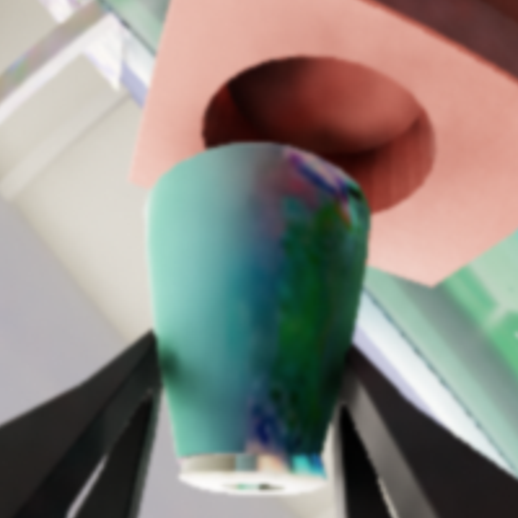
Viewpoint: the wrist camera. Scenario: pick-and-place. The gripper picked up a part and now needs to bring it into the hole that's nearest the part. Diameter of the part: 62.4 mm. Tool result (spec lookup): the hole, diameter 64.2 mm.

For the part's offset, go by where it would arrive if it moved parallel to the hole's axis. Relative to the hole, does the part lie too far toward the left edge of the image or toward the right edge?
It lies too far toward the left edge.
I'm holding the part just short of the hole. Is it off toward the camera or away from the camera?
It's off away from the camera.
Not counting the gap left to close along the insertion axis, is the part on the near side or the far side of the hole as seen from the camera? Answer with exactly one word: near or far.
far
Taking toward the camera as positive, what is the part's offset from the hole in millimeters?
-15.9 mm
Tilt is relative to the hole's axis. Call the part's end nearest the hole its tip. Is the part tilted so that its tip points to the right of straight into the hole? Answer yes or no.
no
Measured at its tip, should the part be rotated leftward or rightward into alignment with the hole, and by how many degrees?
Rightward, 8°
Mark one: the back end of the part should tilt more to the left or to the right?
left
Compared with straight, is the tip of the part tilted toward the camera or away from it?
The tip is tilted 5° away from the camera.
